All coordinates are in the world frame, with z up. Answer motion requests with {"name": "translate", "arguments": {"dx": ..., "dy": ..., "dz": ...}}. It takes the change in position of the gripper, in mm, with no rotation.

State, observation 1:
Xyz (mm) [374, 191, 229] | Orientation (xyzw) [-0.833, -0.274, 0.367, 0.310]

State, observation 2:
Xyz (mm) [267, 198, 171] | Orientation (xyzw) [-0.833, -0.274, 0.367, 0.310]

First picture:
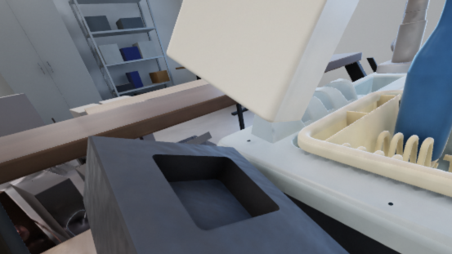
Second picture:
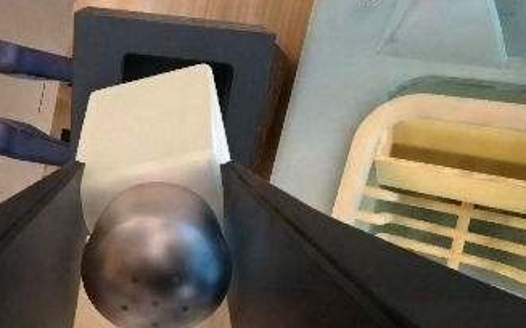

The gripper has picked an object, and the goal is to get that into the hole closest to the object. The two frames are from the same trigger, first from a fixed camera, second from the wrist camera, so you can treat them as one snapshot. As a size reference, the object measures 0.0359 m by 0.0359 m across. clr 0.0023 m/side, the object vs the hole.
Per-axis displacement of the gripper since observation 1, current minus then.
[-107, 7, -58]

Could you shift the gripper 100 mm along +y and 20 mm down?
{"name": "translate", "arguments": {"dx": 0, "dy": 100, "dz": -20}}
